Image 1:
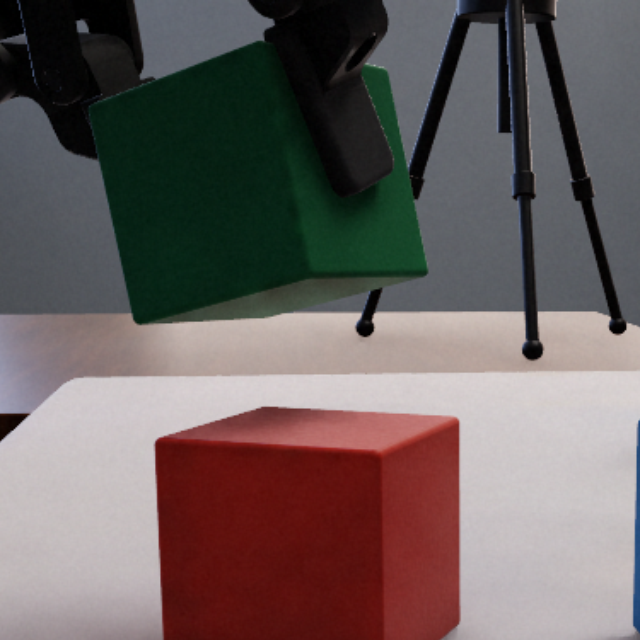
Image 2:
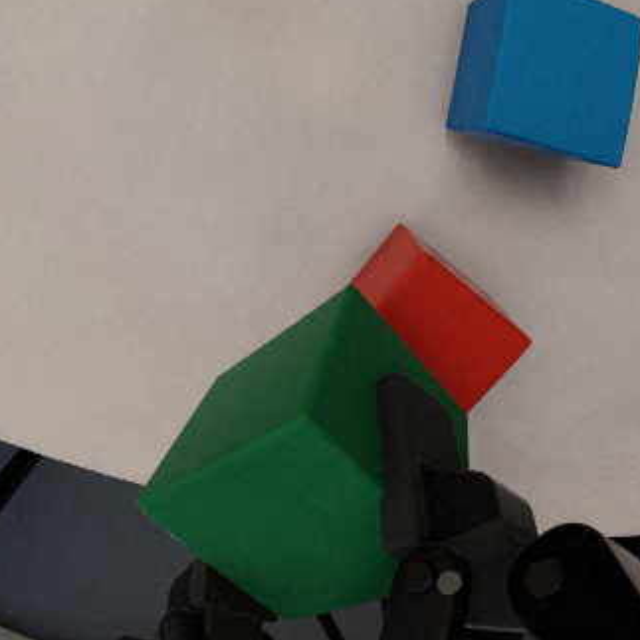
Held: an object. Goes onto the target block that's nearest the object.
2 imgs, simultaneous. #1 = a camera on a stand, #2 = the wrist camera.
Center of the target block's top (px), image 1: (314, 425)
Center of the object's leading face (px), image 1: (286, 300)
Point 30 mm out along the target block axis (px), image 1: (311, 284)
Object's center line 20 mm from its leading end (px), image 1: (268, 214)
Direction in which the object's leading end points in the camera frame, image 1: [0.20, 0.98, 0.05]
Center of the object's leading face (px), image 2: (339, 398)
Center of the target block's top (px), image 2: (430, 359)
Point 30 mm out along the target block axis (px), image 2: (452, 408)
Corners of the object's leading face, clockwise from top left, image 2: (215, 376), (352, 280), (469, 415), (328, 485)
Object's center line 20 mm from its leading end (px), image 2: (323, 448)
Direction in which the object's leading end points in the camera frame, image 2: [0.24, -0.35, 0.90]
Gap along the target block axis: 24.7 mm
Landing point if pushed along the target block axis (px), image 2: (336, 358)
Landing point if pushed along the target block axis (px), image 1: (288, 406)

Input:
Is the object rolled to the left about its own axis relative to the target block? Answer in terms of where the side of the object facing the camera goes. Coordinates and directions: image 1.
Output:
Yes

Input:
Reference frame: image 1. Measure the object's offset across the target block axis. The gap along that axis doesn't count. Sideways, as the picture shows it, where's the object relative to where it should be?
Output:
Too far left

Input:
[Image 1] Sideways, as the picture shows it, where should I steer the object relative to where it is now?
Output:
Further right

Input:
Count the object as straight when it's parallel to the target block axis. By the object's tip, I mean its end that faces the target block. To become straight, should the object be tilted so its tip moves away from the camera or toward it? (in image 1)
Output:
It should be tilted so its tip moves away from the camera.

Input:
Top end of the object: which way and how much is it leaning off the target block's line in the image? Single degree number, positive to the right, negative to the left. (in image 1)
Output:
-10°

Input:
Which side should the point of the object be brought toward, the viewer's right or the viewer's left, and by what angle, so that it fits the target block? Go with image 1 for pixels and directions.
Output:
The viewer's left, 10°

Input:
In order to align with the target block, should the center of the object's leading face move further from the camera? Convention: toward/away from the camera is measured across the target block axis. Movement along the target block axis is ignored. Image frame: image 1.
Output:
No

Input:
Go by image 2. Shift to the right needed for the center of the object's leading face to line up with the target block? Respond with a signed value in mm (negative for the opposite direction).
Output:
+28.2

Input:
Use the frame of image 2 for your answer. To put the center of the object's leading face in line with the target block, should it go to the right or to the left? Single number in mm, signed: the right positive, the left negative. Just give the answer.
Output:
+28.2
